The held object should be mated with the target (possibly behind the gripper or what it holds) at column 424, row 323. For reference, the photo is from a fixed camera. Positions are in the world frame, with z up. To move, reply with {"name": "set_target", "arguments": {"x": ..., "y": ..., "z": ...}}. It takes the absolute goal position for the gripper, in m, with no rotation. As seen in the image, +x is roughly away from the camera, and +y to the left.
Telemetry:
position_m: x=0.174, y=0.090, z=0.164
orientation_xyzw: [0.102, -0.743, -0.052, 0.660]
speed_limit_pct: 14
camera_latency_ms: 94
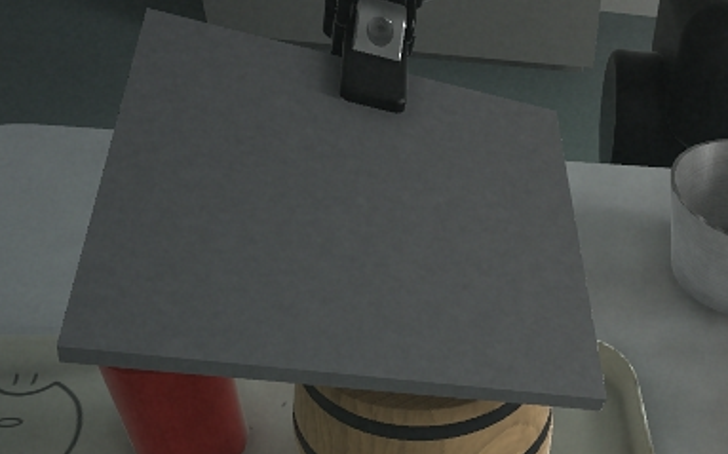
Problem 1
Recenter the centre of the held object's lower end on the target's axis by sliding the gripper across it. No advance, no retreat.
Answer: {"name": "set_target", "arguments": {"x": 0.153, "y": 0.072, "z": 0.164}}
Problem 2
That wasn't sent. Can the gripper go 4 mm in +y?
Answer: {"name": "set_target", "arguments": {"x": 0.174, "y": 0.094, "z": 0.164}}
